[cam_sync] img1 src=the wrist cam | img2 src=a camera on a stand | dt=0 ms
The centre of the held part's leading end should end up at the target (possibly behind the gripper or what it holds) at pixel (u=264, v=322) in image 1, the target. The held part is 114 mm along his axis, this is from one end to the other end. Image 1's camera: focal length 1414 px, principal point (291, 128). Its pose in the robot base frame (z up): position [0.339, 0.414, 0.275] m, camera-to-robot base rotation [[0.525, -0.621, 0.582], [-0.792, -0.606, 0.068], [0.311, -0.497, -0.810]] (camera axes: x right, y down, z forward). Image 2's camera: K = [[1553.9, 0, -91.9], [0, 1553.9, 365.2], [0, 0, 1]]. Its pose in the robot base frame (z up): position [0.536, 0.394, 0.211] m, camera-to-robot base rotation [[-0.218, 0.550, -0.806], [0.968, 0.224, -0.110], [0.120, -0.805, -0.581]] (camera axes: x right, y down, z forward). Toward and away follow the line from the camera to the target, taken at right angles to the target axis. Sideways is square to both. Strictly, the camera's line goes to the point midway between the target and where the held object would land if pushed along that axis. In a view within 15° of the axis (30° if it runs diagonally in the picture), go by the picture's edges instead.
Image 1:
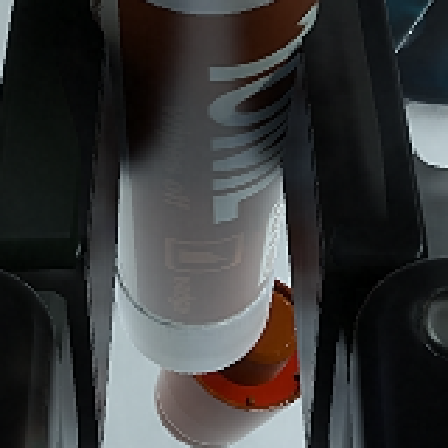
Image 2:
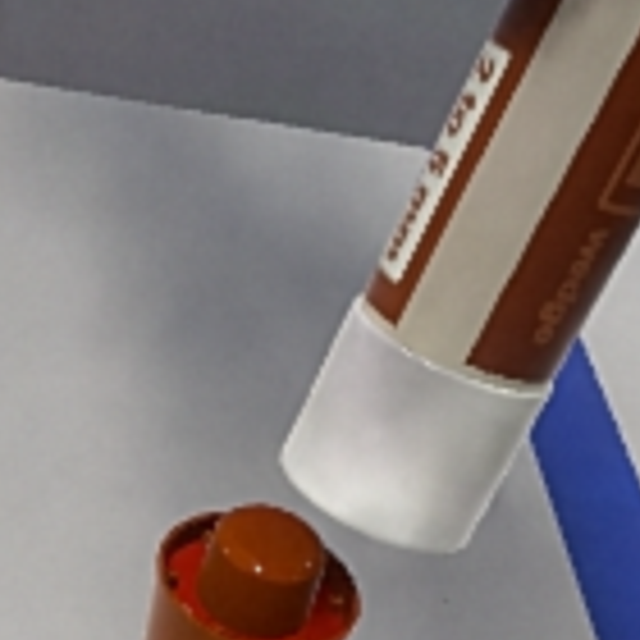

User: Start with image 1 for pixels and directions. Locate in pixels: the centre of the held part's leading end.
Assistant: (194, 302)

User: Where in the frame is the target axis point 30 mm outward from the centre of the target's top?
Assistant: (348, 212)

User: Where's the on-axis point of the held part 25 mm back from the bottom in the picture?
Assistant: (196, 221)

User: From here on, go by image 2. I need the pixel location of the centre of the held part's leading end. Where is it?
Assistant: (371, 496)

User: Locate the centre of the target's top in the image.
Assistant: (273, 534)

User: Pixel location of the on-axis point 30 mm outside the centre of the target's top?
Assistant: (371, 253)

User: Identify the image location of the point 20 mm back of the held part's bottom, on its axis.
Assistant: (472, 305)

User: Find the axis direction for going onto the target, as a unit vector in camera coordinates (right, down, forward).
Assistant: [-0.12, 0.80, 0.58]

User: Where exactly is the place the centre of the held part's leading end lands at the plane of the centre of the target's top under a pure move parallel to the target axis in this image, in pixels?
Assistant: (363, 519)

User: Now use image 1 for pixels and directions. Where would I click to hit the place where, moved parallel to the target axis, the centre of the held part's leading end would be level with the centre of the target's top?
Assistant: (188, 311)

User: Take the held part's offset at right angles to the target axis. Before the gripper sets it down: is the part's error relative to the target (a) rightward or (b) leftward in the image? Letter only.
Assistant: b

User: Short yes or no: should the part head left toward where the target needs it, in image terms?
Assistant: No

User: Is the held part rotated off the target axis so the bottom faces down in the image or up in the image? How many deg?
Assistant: 5° up

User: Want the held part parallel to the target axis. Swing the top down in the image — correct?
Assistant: No

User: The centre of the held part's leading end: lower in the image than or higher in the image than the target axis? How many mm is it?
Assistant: 0.1 mm higher
